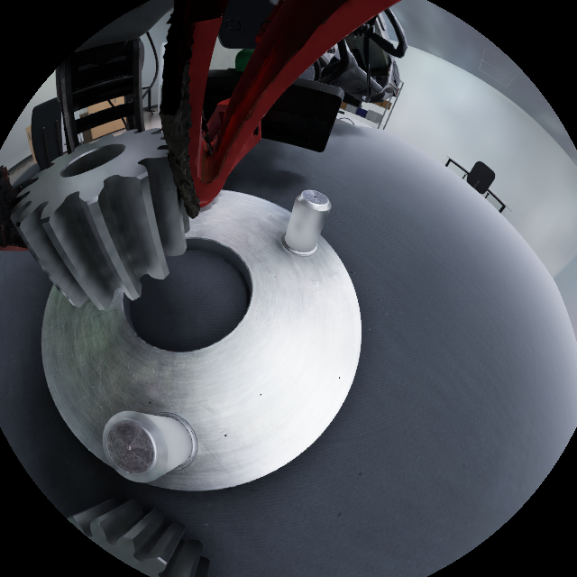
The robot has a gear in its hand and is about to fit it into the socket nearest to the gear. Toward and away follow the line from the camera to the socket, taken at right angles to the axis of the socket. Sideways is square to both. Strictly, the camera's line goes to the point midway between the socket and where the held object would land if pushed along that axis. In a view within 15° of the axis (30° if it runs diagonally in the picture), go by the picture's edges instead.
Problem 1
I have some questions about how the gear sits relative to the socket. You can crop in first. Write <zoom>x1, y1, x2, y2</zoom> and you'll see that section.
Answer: <zoom>10, 120, 350, 460</zoom>
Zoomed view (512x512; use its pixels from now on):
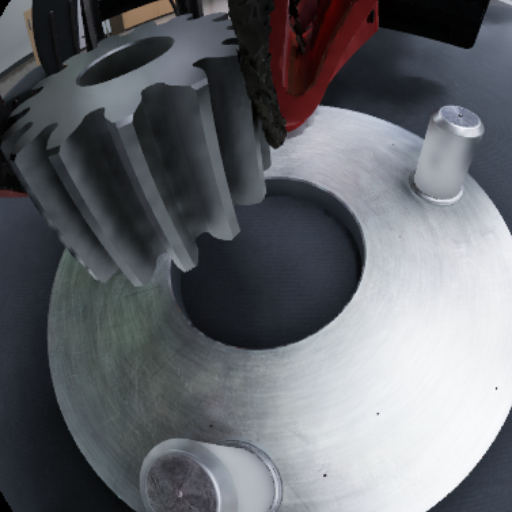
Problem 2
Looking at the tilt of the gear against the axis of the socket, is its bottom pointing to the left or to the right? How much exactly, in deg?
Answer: Left, 1°
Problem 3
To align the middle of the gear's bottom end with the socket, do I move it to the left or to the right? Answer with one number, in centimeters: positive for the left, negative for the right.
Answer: -1.57
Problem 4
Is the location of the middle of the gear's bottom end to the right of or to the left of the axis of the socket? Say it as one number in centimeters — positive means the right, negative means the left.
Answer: -1.57
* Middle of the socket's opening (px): x=262, y=248
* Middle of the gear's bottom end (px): x=163, y=186
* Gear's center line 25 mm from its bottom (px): x=124, y=59
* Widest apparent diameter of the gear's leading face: 219 px
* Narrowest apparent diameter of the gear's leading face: 140 px
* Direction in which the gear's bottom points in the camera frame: [-0.22, 0.58, 0.79]
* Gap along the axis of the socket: 2.69 cm
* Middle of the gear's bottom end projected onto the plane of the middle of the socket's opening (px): x=203, y=266
